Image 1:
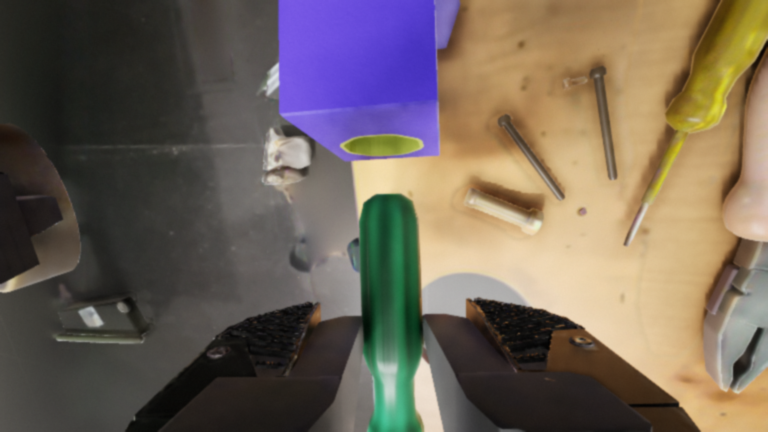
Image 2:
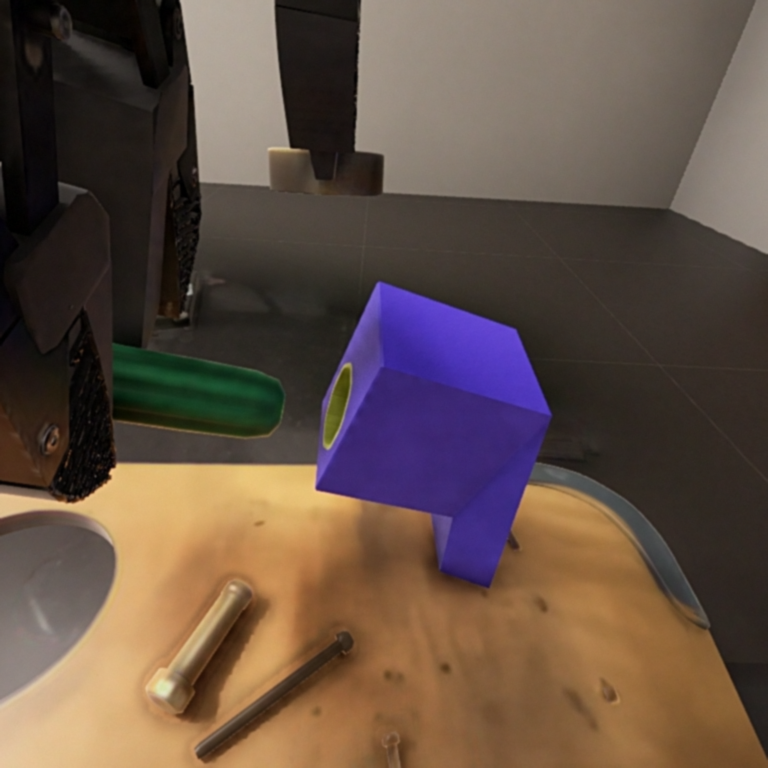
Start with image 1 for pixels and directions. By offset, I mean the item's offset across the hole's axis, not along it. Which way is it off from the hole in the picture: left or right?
Right

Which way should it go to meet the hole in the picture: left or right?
Left

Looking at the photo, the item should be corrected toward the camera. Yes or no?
Yes

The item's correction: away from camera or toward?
Toward the camera.

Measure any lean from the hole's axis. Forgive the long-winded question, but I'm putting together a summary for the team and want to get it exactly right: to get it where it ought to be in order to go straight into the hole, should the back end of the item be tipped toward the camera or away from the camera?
Toward
